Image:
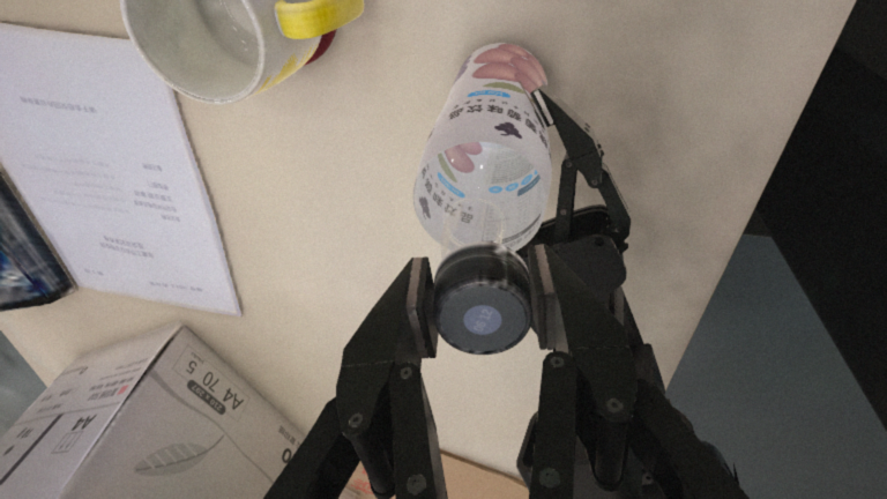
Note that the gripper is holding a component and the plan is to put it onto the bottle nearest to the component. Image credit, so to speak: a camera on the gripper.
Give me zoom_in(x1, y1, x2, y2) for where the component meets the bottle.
zoom_in(340, 30, 650, 340)
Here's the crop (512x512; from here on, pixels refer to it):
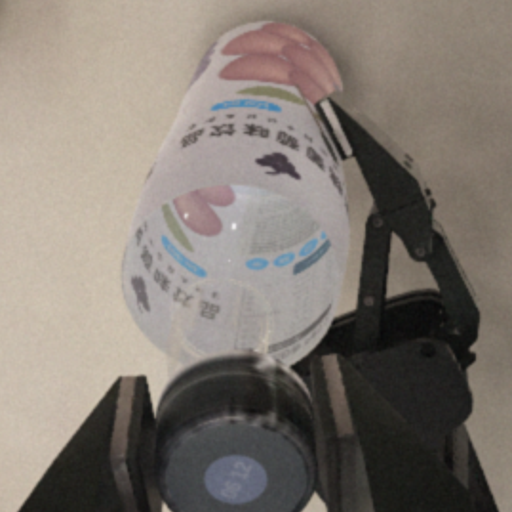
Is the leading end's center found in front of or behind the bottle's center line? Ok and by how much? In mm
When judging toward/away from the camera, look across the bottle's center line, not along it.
16.9 mm in front
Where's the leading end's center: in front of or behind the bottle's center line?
in front
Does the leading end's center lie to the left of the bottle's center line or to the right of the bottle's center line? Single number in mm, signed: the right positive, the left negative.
6.3
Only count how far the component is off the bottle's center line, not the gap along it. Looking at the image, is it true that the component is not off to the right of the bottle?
No
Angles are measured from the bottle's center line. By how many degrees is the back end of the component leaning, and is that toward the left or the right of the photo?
5.7°, toward the right.
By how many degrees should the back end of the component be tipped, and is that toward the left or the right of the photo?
5.7°, toward the left.
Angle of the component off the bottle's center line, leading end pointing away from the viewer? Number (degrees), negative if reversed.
8.0
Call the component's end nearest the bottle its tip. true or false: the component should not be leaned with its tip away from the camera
true
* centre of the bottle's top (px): (214, 365)
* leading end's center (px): (234, 415)
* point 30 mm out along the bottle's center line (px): (198, 450)
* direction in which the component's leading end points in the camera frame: [0.05, -0.53, 0.85]
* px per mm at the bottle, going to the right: 4.0
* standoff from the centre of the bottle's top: 34.9 mm
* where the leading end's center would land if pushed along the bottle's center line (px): (249, 316)
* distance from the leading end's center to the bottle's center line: 18.1 mm
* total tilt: 9.8 degrees
